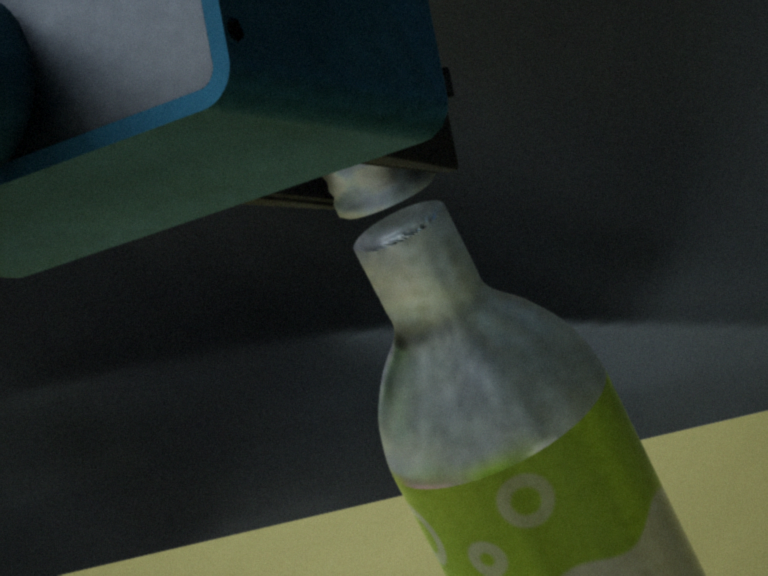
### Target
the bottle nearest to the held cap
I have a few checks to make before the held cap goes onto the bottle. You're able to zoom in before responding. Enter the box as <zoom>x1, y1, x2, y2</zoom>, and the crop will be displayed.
<zoom>320, 130, 490, 300</zoom>
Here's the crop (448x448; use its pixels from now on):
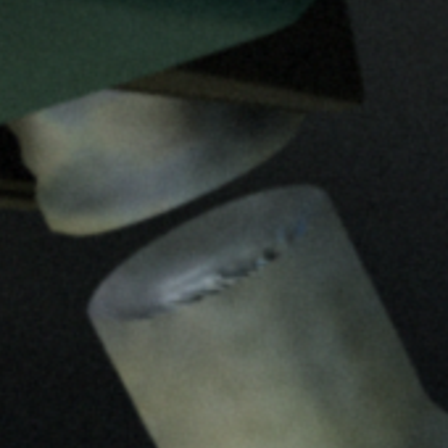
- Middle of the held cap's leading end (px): (181, 179)
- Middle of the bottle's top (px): (207, 255)
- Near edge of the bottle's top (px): (226, 291)
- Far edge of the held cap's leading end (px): (169, 157)
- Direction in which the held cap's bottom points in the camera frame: [0.41, 0.89, 0.21]
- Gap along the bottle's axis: 3.8 mm
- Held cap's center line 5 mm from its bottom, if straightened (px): (160, 137)
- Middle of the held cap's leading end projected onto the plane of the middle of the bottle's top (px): (197, 210)
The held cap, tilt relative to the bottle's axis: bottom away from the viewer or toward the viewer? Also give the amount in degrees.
6° toward
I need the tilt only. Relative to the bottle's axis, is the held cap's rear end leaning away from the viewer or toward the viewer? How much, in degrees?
6° away
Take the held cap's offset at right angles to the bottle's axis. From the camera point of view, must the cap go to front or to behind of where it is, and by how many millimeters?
To front, 15.2 mm
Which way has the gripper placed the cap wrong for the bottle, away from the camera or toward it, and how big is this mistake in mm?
Away from the camera, 15.2 mm.
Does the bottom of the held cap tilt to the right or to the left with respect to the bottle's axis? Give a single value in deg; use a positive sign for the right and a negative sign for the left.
-3
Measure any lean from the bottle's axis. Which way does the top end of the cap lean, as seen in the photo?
Right
